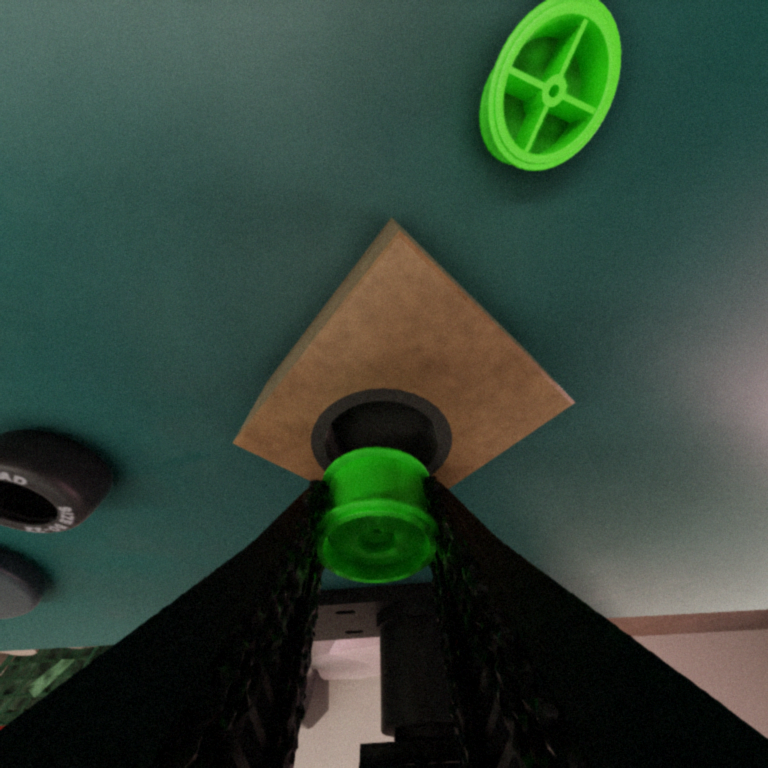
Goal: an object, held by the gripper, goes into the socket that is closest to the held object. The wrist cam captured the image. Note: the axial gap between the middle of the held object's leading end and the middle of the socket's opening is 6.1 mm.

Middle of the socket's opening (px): (381, 446)
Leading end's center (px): (376, 484)
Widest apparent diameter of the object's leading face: 107 px
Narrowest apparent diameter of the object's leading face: 75 px
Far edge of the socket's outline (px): (382, 483)
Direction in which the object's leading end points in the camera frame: [-0.03, -0.49, 0.87]
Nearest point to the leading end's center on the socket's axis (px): (382, 461)
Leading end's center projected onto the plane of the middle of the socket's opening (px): (376, 469)
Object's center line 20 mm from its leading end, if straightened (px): (376, 547)
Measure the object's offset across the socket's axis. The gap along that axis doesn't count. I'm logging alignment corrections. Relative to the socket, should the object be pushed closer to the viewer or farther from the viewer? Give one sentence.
It should be pushed closer to the viewer.
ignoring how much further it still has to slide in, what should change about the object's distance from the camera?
make it closer
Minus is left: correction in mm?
1.9 mm
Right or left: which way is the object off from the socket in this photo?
It's off to the left.
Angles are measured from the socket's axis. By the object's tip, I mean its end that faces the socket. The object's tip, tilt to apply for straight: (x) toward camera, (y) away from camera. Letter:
x
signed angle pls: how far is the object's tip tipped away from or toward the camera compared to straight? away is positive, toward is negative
+4°
